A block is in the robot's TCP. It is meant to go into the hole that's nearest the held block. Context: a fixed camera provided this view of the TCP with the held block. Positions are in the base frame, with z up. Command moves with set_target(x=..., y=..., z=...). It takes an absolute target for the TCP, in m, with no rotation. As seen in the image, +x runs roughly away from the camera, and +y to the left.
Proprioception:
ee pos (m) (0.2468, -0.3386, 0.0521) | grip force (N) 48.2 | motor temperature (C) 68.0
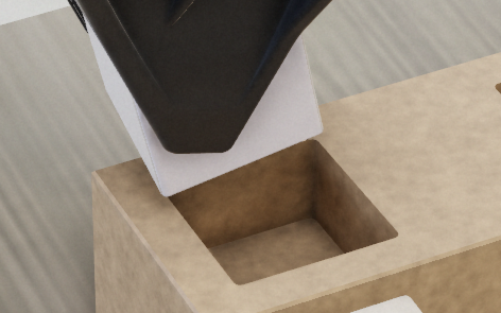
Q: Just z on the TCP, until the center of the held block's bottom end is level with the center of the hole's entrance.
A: set_target(x=0.2468, y=-0.3386, z=0.0437)
